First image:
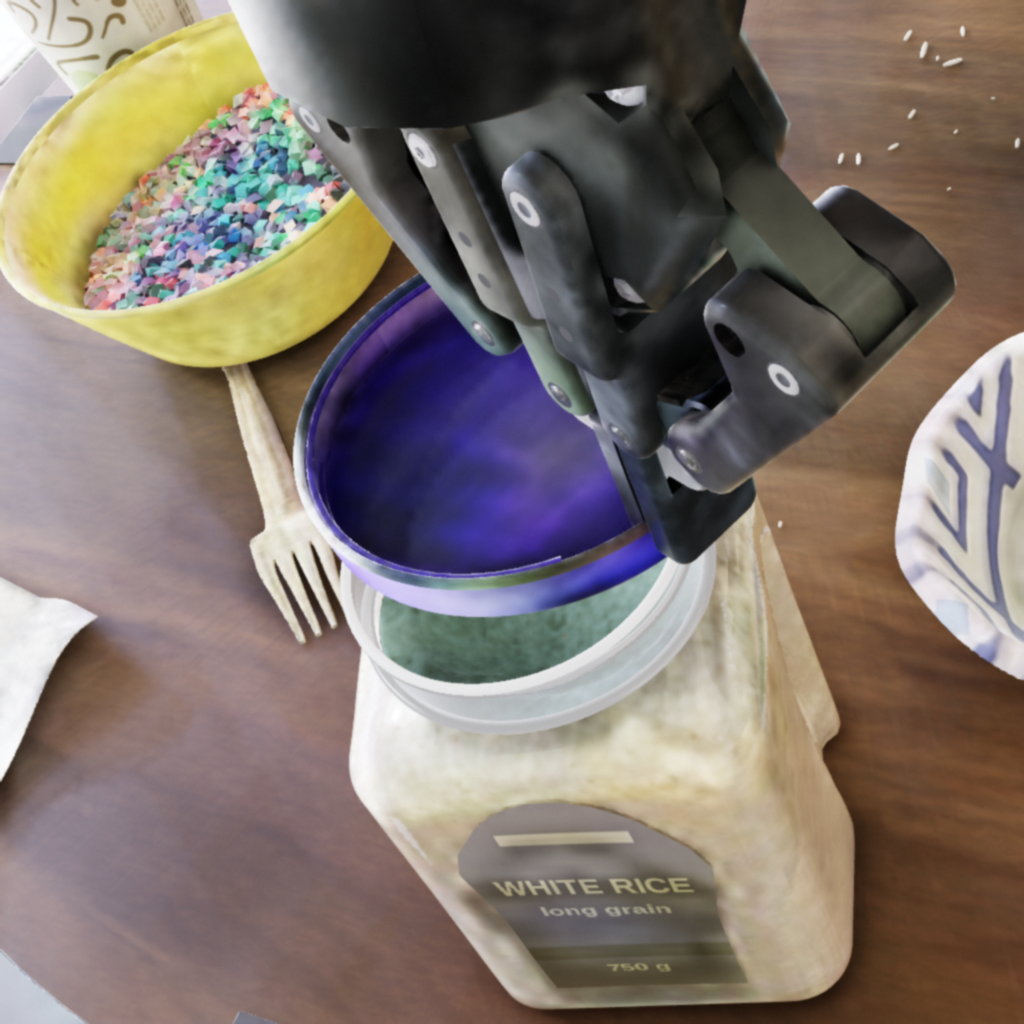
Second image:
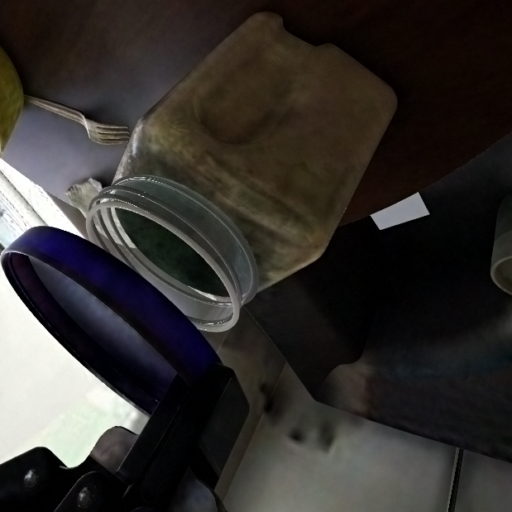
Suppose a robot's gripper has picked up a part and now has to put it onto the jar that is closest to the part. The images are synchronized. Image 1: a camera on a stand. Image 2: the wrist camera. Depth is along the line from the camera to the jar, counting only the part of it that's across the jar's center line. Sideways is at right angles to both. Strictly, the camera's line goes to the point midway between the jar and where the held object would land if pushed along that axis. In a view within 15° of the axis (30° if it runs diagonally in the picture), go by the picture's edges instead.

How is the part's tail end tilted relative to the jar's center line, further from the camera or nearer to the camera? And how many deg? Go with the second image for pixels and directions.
0°
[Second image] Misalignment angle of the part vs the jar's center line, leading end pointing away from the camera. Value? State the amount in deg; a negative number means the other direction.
0
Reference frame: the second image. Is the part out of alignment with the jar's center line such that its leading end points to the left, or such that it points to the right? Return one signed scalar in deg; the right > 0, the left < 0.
1
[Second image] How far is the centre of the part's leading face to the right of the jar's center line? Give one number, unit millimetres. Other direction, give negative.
0.3
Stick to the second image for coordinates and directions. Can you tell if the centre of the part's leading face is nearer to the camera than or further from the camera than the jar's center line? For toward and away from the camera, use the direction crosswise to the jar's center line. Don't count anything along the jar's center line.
nearer
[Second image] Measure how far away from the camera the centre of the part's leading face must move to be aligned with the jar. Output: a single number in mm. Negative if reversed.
18.7
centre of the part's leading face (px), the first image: [540, 428]
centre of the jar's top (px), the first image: [508, 535]
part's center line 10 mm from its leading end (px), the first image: [525, 397]
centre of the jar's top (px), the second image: [154, 272]
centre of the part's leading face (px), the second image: [119, 320]
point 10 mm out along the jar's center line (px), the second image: [142, 288]
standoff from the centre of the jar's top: 33.2 mm
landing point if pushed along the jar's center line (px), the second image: [165, 258]
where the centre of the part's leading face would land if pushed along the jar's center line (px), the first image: [587, 522]
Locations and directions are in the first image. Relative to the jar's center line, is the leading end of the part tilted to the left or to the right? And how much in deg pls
1° left
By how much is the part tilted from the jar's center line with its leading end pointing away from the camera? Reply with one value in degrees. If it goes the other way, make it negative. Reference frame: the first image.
-1
